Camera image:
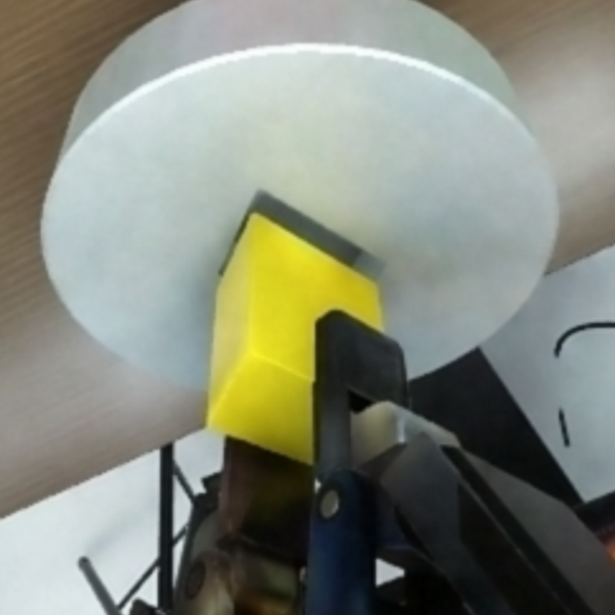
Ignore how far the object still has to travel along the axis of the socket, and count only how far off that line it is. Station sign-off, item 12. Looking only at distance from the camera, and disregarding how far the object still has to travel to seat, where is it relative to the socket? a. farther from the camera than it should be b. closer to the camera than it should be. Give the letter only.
a
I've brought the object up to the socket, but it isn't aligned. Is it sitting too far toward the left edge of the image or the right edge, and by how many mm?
The left edge, 1.6 mm
